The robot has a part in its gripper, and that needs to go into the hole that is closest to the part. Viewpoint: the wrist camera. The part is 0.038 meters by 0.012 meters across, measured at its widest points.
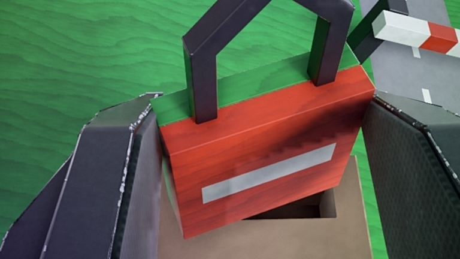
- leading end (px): (254, 189)
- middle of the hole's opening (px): (261, 196)
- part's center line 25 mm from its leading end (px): (259, 133)
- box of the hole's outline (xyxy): [188, 172, 337, 221]
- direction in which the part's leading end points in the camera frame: [-0.01, 0.53, 0.85]
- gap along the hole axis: 20.8 mm
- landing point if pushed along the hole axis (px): (250, 223)
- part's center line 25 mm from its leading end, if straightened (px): (259, 134)
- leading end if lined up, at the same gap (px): (266, 160)

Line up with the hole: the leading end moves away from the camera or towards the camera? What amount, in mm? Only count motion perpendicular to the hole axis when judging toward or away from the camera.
8.0 mm away

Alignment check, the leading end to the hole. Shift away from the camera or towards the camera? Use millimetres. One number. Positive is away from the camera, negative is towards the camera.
8.0

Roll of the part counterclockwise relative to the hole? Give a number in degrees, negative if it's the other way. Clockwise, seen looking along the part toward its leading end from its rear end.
19

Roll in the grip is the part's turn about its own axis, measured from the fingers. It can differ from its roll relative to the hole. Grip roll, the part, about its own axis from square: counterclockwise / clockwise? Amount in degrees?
19° counterclockwise
